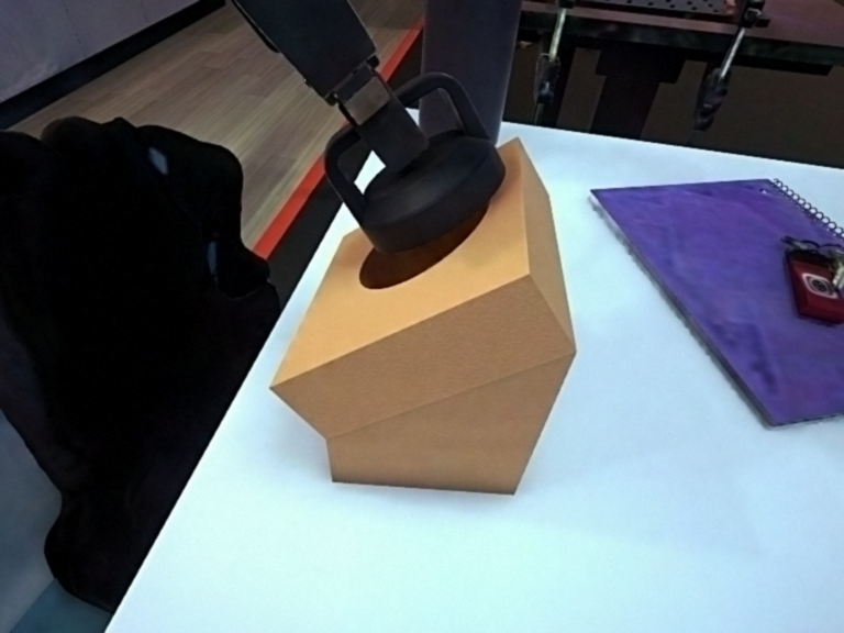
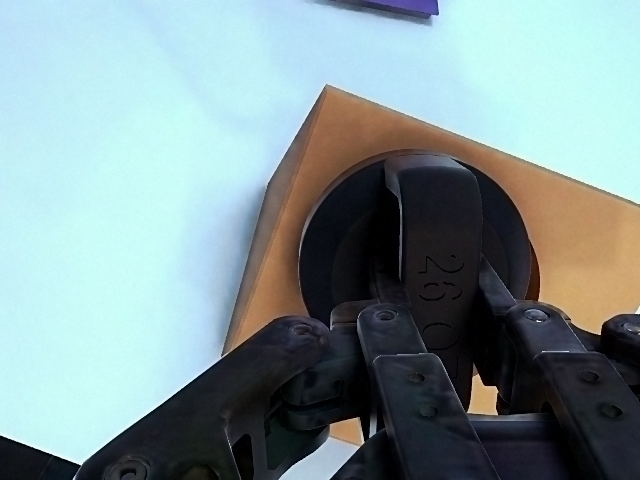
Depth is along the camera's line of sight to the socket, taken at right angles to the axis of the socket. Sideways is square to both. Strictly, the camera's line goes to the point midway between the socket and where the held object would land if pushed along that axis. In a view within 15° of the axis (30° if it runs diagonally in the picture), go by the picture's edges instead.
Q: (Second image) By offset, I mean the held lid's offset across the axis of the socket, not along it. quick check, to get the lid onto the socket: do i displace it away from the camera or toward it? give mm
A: away from the camera, 17.5 mm
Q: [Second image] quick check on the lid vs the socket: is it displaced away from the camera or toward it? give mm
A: toward the camera, 17.5 mm
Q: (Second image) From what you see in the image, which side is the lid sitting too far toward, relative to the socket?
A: The left
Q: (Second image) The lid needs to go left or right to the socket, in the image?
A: Right
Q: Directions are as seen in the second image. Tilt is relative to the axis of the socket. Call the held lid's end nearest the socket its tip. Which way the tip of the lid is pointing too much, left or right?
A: It points too much to the left.
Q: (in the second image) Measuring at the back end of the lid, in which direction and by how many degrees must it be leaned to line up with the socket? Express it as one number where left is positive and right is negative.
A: +2°
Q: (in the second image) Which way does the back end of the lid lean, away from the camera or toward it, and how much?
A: Toward the camera, 2 degrees.
